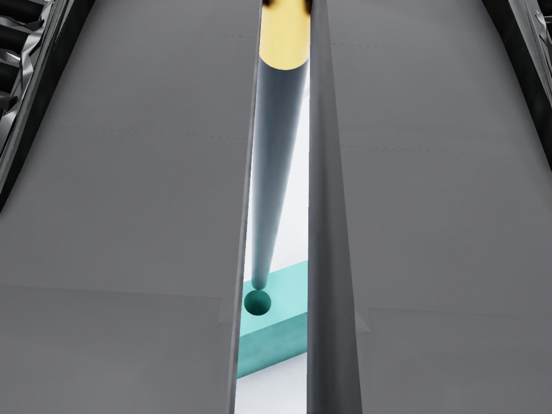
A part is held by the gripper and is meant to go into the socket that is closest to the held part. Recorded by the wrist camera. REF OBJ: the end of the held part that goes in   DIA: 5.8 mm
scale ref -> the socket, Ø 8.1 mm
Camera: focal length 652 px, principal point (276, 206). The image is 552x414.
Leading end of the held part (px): (258, 284)
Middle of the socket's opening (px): (257, 302)
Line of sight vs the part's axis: 18°
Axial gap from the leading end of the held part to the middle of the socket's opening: 3.0 mm

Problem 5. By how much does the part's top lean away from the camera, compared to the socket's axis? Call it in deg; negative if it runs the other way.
-6

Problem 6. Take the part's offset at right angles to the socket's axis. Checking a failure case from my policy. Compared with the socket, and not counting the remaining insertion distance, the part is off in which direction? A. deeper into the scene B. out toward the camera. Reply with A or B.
A

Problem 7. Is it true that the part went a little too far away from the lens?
Yes
